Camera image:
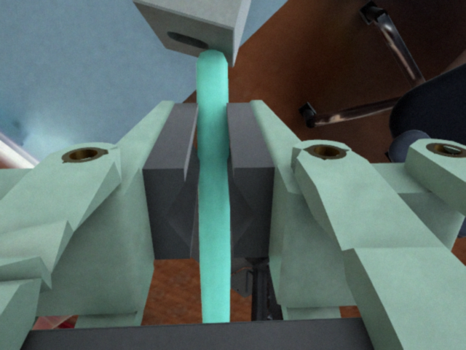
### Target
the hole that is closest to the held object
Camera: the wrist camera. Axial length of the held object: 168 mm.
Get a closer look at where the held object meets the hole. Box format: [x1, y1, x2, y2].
[120, 0, 280, 160]
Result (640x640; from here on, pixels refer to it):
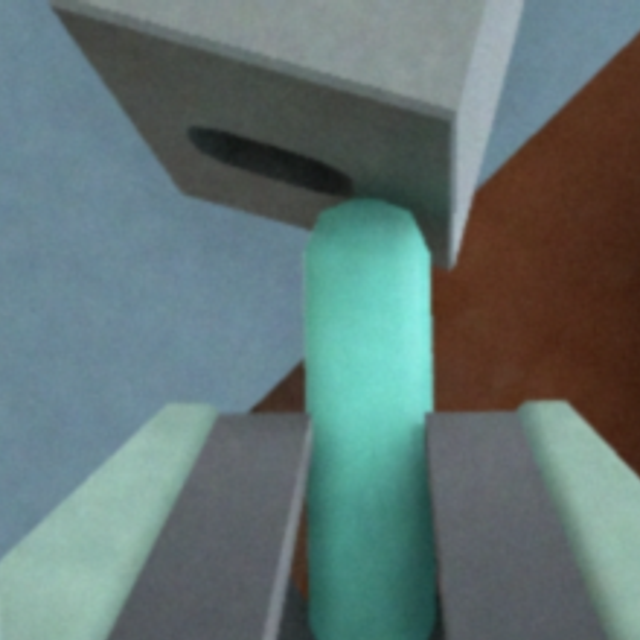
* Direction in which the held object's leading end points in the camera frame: [0.00, -0.99, -0.14]
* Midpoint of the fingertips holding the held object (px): [370, 546]
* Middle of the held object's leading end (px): [366, 202]
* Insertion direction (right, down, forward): [0.27, -0.96, -0.10]
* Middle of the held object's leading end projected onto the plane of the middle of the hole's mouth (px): [368, 191]
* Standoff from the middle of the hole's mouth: 0.09 cm
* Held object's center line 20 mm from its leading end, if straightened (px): [304, 442]
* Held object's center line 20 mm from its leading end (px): [369, 452]
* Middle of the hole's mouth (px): [272, 163]

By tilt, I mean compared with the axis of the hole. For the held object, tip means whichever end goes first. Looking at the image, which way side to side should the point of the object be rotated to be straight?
Right

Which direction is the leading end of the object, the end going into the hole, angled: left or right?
left

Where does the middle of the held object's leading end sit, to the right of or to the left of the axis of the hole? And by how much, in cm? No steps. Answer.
0.81 cm right

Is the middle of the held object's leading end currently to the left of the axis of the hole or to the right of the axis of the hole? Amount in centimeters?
0.81 cm right
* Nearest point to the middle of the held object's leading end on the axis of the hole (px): [269, 174]
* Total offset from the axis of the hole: 0.82 cm
